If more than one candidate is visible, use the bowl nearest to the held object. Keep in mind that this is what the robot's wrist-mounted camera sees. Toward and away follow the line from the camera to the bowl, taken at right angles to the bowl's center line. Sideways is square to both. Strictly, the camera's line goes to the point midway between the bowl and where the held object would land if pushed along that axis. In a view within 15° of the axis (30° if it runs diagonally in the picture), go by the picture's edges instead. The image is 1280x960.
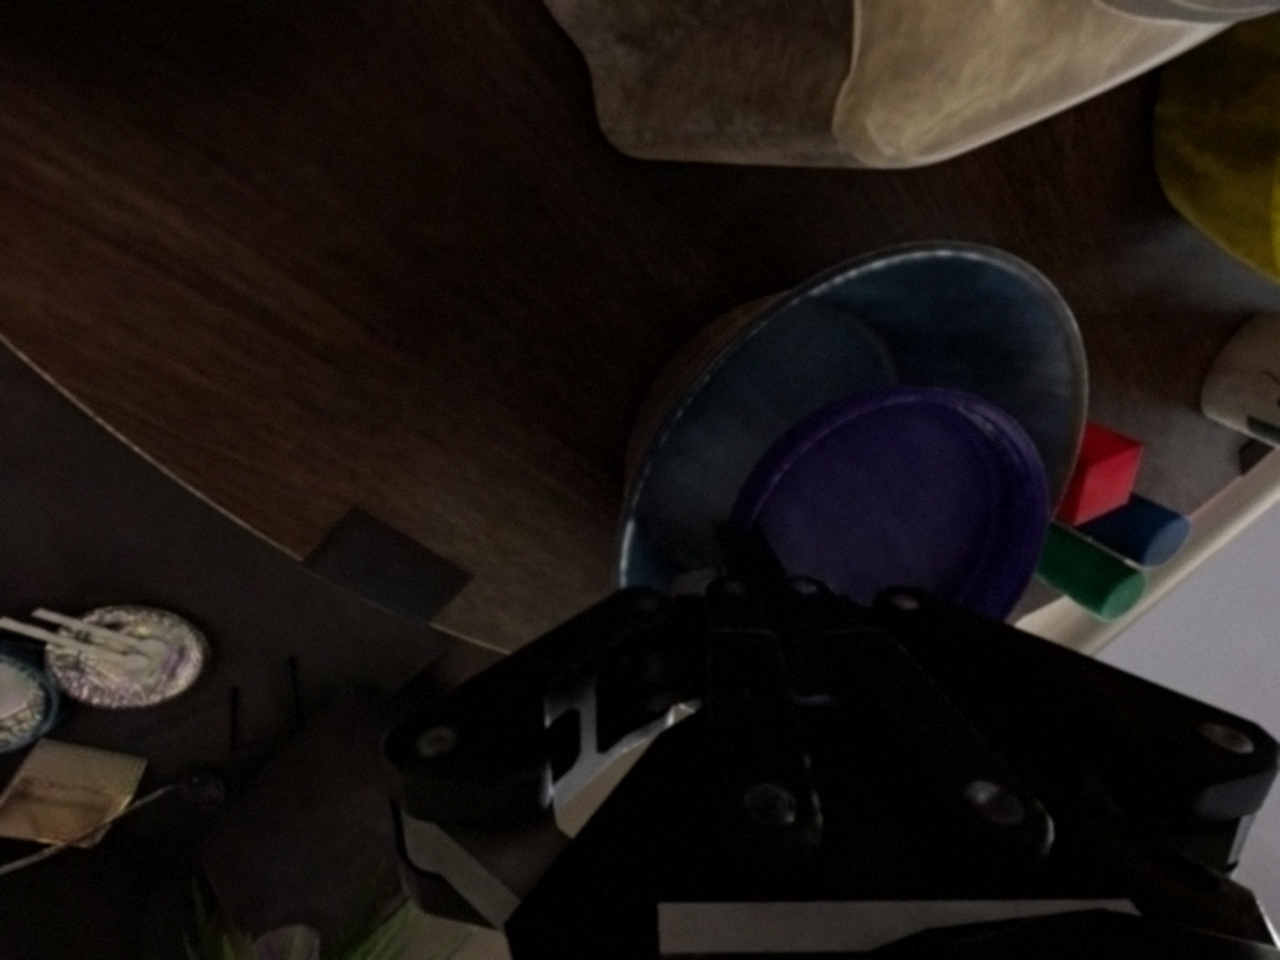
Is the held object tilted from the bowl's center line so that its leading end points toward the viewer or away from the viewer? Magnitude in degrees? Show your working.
If it were straight, the held object would be seen about 52° from end-on
It's seen about 40° from end-on
Its back end leans 52 - 40 = 12° toward the viewer, so its leading end points away from the viewer
Answer: 12 degrees away
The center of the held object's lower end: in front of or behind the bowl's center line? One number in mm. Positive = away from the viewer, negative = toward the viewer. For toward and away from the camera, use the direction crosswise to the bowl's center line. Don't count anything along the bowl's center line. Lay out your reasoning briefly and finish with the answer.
Leading end at (866, 536), bowl at (865, 527)
Gap along the axis ≈ 12.0 mm
Pushed straight in, it lands at (841, 516)
Its miss has a component of 26.1 px toward the viewer
Scale that way ≈ 2.08 px/mm
Offset = 26.1 / 2.08 = 12.5 mm
Answer: -12.5
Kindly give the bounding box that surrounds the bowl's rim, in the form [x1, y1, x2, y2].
[621, 254, 1070, 719]
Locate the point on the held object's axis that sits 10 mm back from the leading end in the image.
(885, 551)
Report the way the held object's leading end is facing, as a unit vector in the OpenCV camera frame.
[-0.19, -0.34, 0.92]
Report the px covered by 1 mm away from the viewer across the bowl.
2.0
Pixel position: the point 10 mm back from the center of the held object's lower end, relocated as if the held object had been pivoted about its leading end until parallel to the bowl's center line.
(889, 554)
